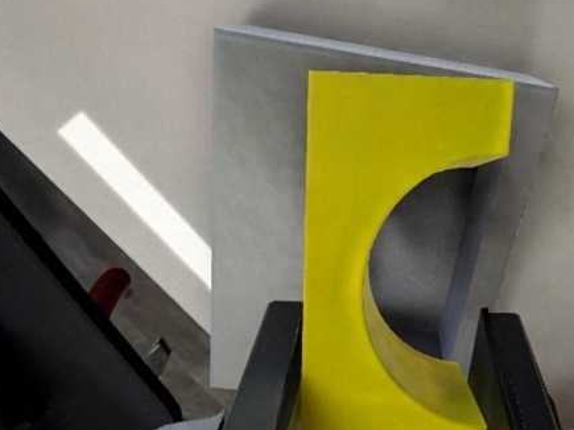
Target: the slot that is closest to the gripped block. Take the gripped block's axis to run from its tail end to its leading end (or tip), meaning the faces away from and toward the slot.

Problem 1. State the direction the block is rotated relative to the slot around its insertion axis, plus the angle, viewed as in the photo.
counterclockwise, 6°

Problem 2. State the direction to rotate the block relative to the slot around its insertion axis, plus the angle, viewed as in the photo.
clockwise, 6°

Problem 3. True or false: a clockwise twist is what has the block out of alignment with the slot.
False

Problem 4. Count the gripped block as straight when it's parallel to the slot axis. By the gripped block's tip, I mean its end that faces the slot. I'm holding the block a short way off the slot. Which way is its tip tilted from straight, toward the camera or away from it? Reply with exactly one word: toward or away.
away

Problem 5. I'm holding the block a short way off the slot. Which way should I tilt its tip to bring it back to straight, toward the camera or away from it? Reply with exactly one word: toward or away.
toward

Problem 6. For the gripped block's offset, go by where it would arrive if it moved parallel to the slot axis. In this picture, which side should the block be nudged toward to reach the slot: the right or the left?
It should be nudged toward the right.

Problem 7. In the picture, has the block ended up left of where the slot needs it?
Yes

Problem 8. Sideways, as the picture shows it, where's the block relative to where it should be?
Too far left

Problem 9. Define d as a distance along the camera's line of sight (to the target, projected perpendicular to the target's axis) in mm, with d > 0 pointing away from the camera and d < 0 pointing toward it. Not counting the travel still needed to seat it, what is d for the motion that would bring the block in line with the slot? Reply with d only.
6.8
